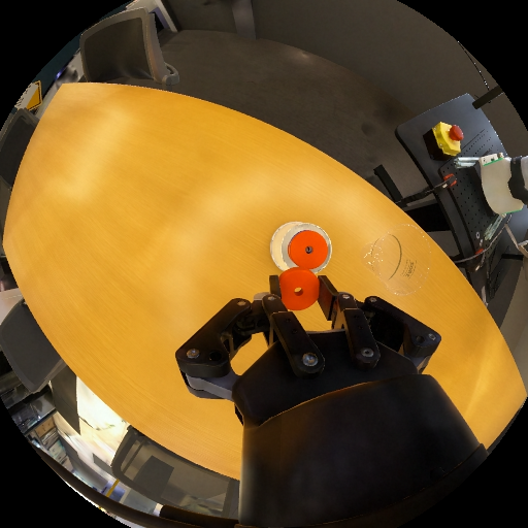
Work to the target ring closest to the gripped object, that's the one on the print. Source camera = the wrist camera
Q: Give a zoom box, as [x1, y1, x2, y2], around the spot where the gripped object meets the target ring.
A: [210, 190, 390, 370]
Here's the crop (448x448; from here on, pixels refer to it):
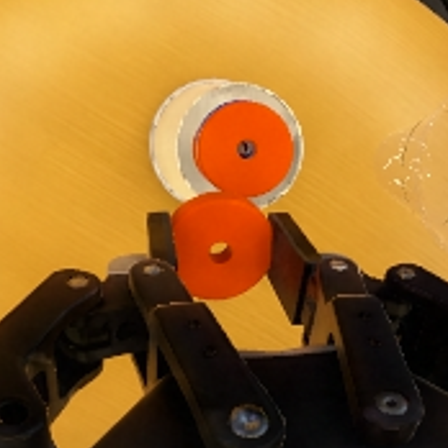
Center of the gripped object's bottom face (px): x=215, y=241
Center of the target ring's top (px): x=247, y=149
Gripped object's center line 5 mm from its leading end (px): x=218, y=247
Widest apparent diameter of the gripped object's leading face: 109 px
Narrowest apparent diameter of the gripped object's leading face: 96 px
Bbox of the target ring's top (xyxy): [198, 101, 294, 197]
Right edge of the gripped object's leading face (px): x=268, y=239
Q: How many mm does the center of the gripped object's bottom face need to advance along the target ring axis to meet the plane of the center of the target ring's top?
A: Can't tell exactly from nearly end-on: about 4 to 24 mm. A look from the side would help.
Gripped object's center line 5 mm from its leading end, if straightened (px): x=217, y=243
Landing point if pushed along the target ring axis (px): x=210, y=230
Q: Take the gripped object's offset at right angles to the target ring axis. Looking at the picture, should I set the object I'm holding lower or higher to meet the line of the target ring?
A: higher
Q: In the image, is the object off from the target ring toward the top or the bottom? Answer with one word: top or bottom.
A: bottom
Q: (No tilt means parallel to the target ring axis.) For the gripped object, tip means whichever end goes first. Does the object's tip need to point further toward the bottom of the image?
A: Yes
